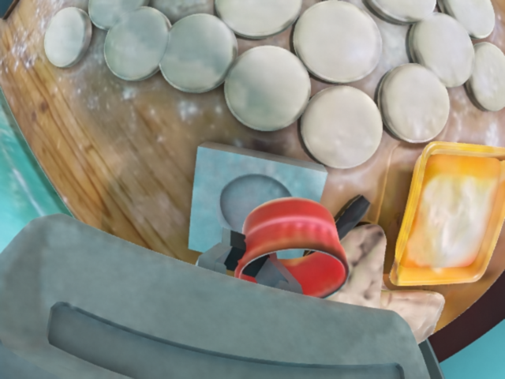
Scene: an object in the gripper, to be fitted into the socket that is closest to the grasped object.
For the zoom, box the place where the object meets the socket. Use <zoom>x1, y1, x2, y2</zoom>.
<zoom>150, 60, 430, 340</zoom>
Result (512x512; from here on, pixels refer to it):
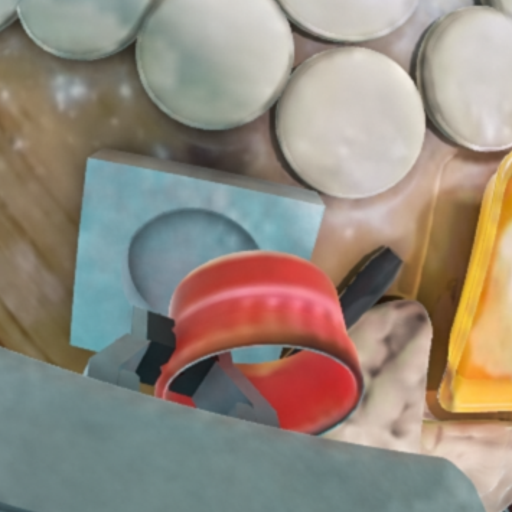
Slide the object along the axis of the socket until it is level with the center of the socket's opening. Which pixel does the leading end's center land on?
(252, 270)
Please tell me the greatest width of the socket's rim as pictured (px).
147 px
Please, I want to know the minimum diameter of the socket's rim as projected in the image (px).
132 px
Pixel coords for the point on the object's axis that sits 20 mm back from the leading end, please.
(257, 356)
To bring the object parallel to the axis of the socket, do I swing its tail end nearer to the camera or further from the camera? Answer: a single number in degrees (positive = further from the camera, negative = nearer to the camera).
-18
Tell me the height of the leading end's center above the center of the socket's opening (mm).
41.9 mm
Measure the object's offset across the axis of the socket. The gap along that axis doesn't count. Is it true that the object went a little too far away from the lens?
No
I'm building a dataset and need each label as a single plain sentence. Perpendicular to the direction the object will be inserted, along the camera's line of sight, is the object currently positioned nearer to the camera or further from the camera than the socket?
It is positioned nearer to the camera.
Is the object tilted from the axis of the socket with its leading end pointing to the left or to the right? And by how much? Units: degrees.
left, 5°
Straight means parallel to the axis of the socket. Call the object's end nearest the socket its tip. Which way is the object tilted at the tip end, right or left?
Left
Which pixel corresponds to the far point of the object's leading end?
(242, 364)
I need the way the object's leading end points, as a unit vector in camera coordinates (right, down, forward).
[0.04, -0.62, 0.78]
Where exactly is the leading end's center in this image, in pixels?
(254, 315)
